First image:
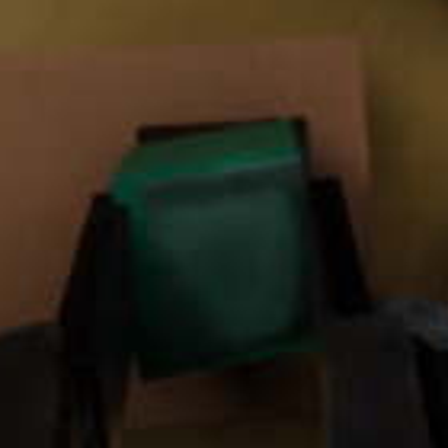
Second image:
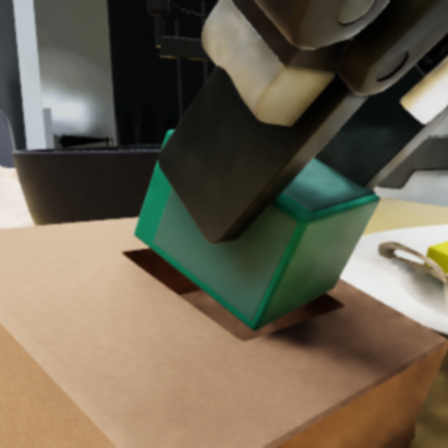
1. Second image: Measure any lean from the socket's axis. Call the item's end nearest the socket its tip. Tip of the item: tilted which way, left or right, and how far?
6° to the left

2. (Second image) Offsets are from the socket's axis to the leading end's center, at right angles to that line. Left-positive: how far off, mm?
0.7 mm

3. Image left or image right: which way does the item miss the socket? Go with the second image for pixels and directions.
Image left

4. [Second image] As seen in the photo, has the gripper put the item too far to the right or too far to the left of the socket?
It has put it too far to the left.

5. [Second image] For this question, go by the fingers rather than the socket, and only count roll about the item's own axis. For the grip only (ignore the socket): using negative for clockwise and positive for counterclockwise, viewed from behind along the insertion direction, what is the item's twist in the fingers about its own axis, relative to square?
5°

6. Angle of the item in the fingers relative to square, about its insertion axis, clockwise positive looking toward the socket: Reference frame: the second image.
-5°

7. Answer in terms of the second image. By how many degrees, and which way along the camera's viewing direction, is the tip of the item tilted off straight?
6° away from the camera

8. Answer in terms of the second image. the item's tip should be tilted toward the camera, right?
yes

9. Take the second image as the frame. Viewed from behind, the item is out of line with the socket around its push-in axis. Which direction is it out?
Counterclockwise
